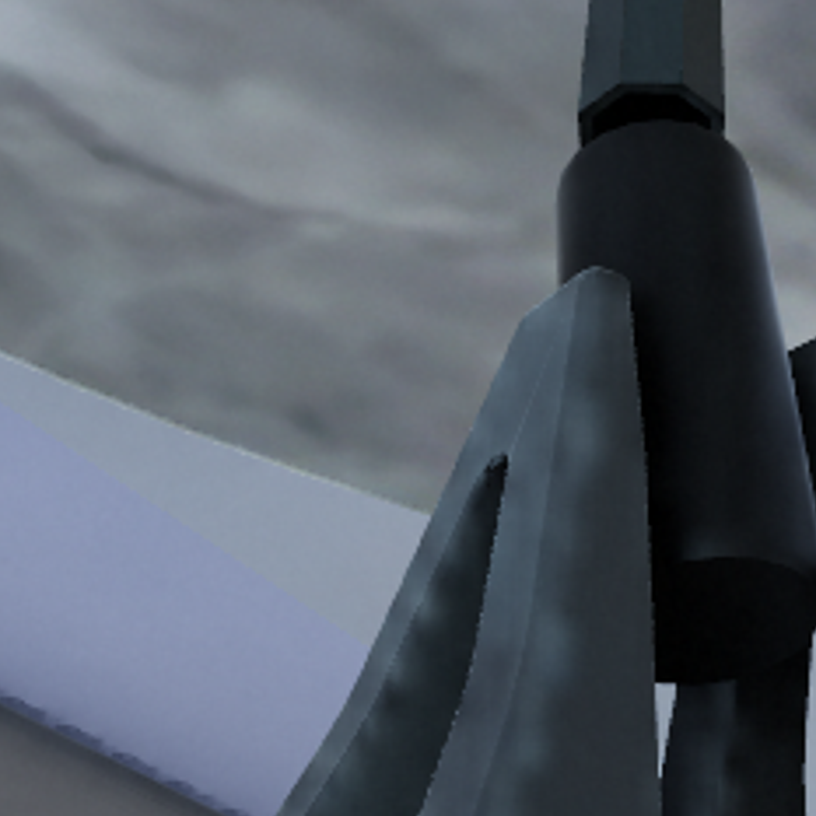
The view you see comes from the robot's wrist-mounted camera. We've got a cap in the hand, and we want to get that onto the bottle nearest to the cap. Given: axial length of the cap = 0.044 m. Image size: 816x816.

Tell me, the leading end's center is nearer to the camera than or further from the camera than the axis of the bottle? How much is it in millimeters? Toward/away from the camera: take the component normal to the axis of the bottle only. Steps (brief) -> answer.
Leading end at [654, 195], bottle at [651, 135]
Gap along the axis ≈ 4.0 mm
Pushed straight on, it lands at [655, 166]
Its miss has a component of 30.5 px further from the camera
Scale that way ≈ 6.71 px/mm
Offset = 30.5 / 6.71 = 4.5 mm
=> further, 4.5 mm
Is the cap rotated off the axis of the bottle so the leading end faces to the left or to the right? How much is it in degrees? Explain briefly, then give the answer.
Leading end at [654, 195]
30 mm back along its center line: [687, 454]
If it were straight, that would be at [646, 471]
The difference has a component of 40.1 px to the right
At about 12.1 px/mm, that's 40.1 / 12.1 = 3.3 mm
Its rear end leans asin(3.3 / 30) = 6° that way, so its leading end points to the left
=> left, 6 degrees
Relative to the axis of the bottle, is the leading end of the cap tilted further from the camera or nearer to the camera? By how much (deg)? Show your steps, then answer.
If it were straight, the cap would be seen about 49° from end-on
It's seen about 45° from end-on
Its rear end leans 49 - 45 = 4° nearer to the camera, so its leading end points further from the camera
=> further, 4 degrees
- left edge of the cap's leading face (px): [553, 200]
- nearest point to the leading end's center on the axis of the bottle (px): [650, 164]
